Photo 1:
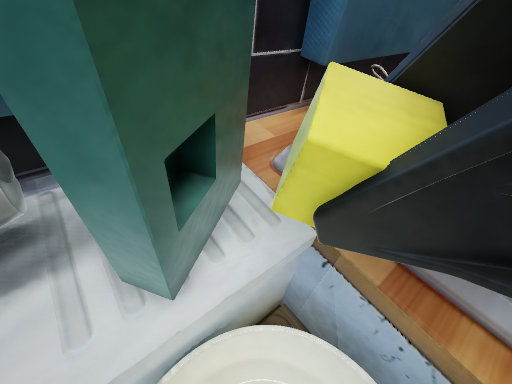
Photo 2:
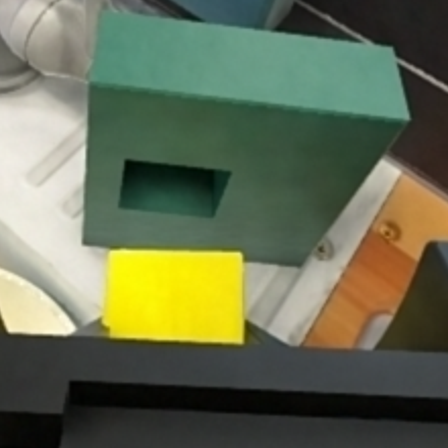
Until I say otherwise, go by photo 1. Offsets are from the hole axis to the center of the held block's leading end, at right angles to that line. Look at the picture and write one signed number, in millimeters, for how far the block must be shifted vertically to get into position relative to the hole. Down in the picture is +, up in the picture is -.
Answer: +16.8 mm
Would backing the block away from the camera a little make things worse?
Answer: No
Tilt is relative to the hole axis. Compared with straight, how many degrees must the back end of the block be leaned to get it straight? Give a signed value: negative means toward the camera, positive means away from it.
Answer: -6°
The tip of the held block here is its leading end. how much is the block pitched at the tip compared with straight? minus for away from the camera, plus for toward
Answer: +6°
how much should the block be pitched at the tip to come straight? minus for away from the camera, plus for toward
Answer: -6°
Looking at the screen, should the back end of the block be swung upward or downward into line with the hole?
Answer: upward
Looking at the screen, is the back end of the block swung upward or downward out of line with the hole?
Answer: downward
